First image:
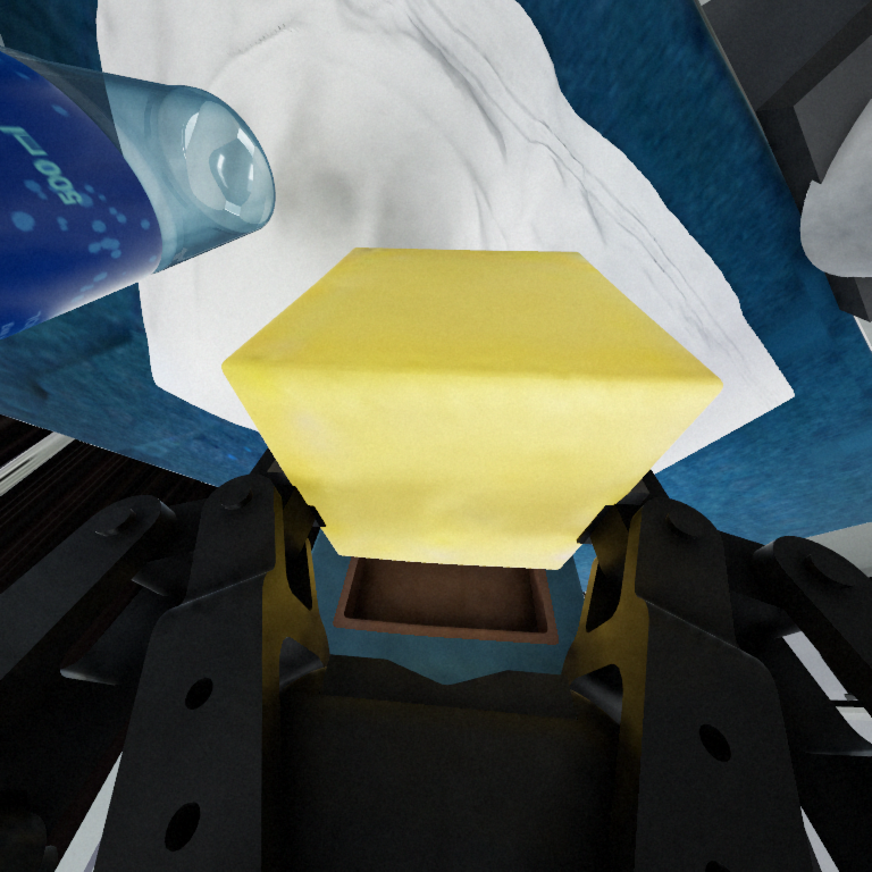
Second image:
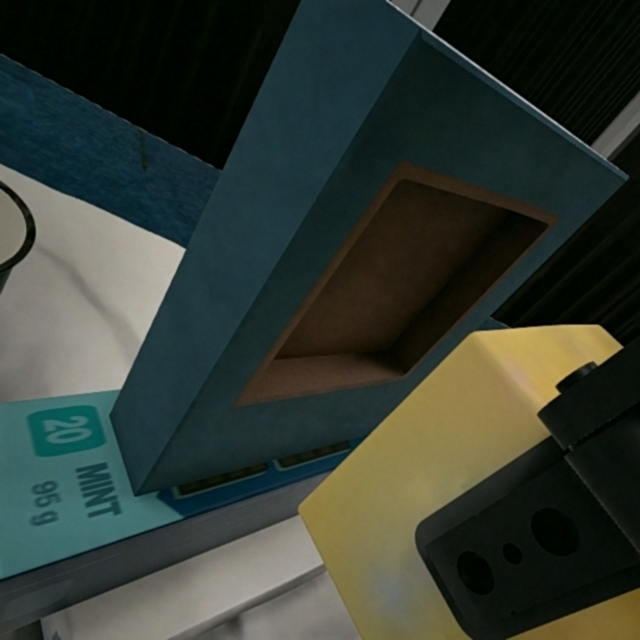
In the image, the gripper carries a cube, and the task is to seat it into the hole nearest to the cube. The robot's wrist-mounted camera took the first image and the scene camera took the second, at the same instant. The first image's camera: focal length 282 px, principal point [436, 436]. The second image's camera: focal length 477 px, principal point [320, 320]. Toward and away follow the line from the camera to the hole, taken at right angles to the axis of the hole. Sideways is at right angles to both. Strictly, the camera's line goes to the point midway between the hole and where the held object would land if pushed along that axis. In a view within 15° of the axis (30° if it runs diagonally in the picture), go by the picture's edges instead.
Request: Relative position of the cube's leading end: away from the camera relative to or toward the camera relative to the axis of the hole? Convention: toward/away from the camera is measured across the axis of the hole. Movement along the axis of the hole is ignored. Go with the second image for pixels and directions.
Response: away
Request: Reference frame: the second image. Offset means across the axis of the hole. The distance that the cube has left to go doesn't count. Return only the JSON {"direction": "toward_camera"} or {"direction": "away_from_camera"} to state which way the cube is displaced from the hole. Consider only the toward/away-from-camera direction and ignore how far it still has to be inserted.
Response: {"direction": "away_from_camera"}
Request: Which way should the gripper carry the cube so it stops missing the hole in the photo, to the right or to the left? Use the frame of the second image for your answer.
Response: It should carry it to the right.
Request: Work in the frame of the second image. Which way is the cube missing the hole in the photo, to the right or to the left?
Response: It's missing it to the left.
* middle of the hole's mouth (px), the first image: [448, 529]
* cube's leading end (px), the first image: [450, 475]
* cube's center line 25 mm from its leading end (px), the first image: [453, 431]
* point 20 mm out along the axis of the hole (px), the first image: [449, 507]
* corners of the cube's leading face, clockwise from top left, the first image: [382, 414], [525, 420], [560, 573], [337, 557]
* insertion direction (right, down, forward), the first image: [0.01, 0.71, 0.71]
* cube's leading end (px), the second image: [452, 410]
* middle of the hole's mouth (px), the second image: [404, 308]
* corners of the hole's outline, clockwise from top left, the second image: [403, 173], [551, 223], [404, 375], [243, 399]
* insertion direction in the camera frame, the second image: [-0.47, -0.73, 0.49]
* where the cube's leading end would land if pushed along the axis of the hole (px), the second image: [389, 325]
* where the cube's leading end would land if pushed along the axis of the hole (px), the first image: [448, 515]
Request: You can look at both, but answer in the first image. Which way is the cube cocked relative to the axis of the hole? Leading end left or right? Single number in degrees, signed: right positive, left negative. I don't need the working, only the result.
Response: -0.2
